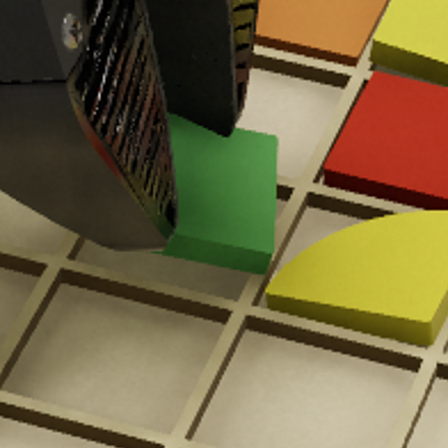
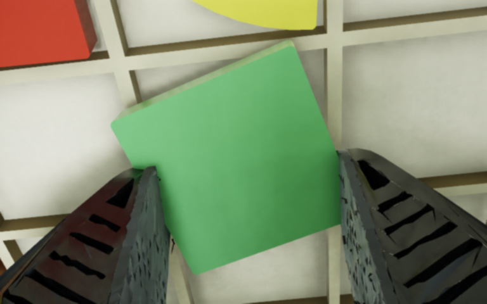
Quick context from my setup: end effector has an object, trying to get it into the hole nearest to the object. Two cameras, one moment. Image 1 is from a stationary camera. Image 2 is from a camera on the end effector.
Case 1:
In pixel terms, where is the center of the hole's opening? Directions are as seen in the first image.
[182, 223]
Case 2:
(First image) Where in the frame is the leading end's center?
[185, 198]
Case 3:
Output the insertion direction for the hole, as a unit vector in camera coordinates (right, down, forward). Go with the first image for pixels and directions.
[0.00, 0.76, 0.65]
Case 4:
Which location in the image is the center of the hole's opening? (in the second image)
[238, 140]
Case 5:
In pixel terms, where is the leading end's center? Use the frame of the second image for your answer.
[240, 157]
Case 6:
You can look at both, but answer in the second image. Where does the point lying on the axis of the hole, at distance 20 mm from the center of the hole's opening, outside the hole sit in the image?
[240, 231]
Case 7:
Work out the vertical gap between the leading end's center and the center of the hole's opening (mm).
5.4
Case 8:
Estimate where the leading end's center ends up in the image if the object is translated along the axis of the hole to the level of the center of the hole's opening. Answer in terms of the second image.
[239, 137]
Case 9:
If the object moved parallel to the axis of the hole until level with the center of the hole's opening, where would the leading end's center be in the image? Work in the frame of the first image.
[184, 225]
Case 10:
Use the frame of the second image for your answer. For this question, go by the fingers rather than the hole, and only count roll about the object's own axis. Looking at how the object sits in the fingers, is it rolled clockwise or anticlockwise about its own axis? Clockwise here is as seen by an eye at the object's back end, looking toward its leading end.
Anticlockwise
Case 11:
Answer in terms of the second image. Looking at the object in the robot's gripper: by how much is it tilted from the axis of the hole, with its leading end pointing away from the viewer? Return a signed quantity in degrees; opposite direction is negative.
13.2
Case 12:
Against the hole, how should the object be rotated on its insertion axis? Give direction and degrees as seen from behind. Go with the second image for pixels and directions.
Clockwise 17.5°
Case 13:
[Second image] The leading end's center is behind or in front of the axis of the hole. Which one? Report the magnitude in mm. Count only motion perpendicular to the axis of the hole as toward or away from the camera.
0.6 mm in front
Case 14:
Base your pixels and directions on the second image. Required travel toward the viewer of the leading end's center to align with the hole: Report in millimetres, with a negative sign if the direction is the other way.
-0.6
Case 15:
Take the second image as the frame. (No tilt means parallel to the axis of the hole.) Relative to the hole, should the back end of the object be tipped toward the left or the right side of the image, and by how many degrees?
Toward the right side, 2.5 degrees
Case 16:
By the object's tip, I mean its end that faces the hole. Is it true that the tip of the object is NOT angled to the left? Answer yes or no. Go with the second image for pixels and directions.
yes
